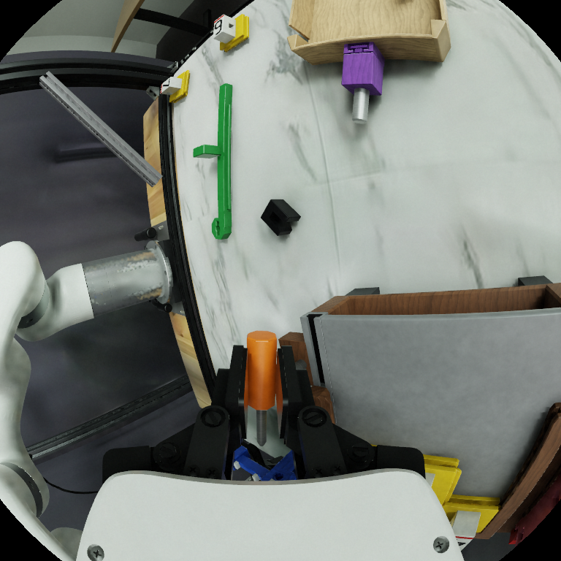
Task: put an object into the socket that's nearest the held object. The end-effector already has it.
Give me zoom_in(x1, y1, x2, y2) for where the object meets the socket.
zoom_in(200, 370, 320, 490)
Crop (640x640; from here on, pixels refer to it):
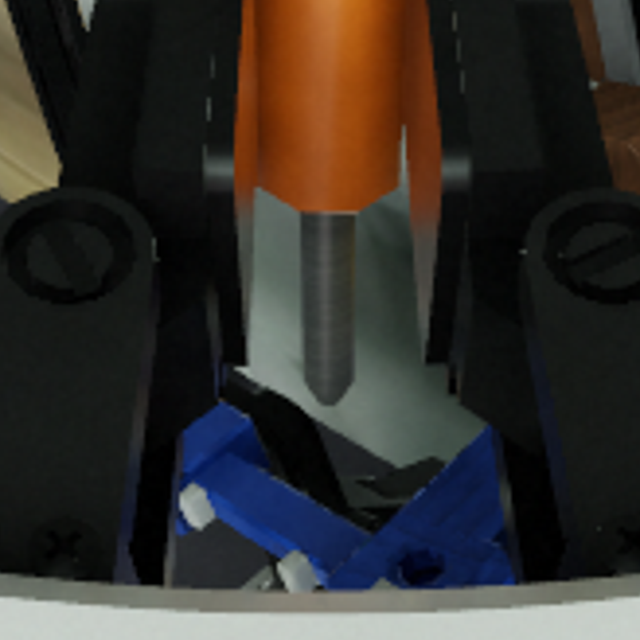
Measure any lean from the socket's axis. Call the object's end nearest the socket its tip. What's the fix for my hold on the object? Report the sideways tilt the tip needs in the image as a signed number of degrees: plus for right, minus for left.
13°
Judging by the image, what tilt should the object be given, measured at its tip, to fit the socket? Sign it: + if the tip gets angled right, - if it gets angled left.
13°
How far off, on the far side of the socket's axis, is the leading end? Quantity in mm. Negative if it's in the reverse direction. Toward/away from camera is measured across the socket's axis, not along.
-0.9
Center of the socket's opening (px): (419, 562)
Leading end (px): (328, 399)
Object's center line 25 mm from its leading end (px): (327, 248)
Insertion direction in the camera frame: [0.20, 0.97, 0.14]
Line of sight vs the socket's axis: 38°
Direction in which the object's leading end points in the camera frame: [-0.03, 0.99, 0.13]
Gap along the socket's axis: 39.0 mm
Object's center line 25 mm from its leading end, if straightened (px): (274, 251)
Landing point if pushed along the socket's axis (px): (399, 574)
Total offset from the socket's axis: 3.3 mm
